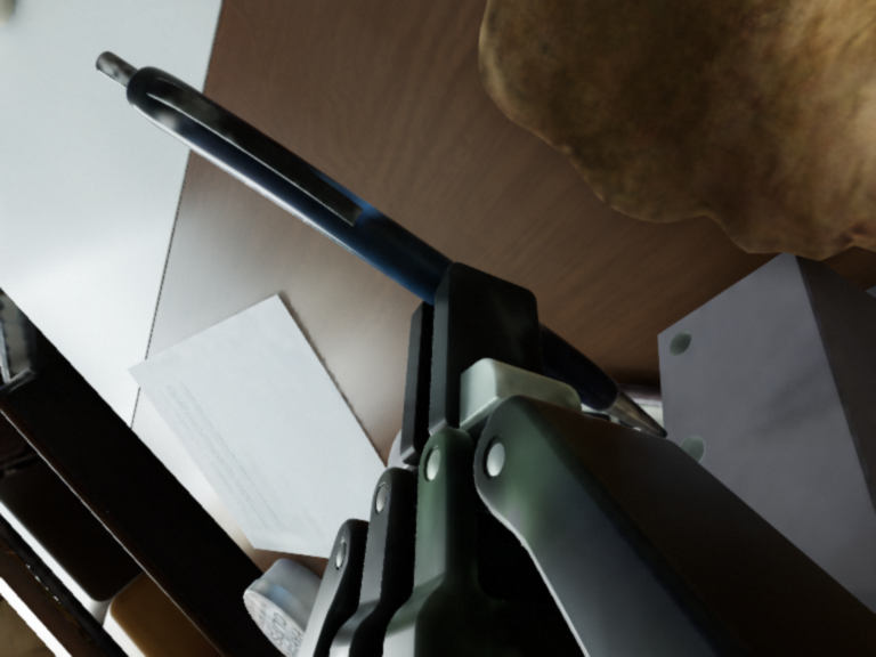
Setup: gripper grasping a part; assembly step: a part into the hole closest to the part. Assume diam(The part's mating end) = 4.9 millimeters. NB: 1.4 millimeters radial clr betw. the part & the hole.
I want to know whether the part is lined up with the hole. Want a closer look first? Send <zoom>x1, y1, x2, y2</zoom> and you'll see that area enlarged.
<zoom>540, 320, 730, 510</zoom>
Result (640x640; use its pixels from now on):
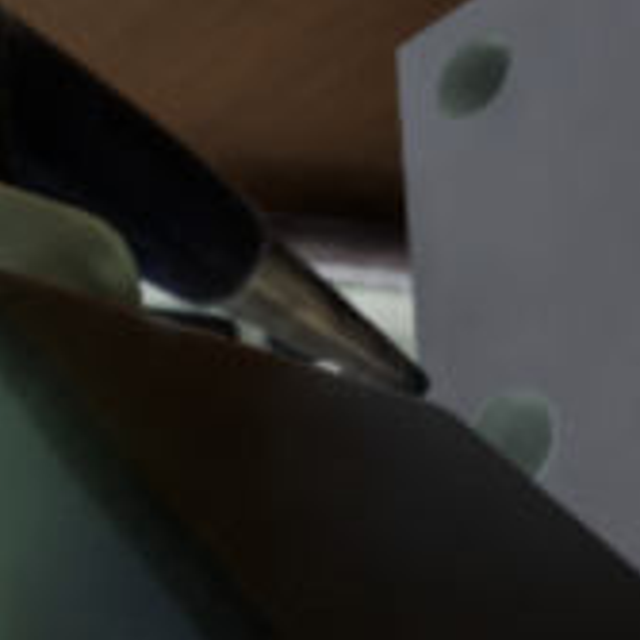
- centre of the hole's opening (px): [508, 443]
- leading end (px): [424, 390]
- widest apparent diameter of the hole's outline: 108 px
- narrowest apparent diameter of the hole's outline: 78 px
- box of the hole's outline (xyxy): [466, 393, 552, 495]
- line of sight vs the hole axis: 49°
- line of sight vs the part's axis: 57°
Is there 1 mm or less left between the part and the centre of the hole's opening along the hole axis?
no
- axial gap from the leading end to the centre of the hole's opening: 9.7 mm
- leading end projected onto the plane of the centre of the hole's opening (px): [528, 444]
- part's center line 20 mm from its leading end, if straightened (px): [195, 272]
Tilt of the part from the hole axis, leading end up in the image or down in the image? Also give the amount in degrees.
6° down
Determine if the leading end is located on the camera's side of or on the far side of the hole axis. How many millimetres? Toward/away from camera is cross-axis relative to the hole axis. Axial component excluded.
1.8 mm to the camera's side
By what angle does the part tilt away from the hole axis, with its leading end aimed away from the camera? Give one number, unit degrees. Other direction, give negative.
-5
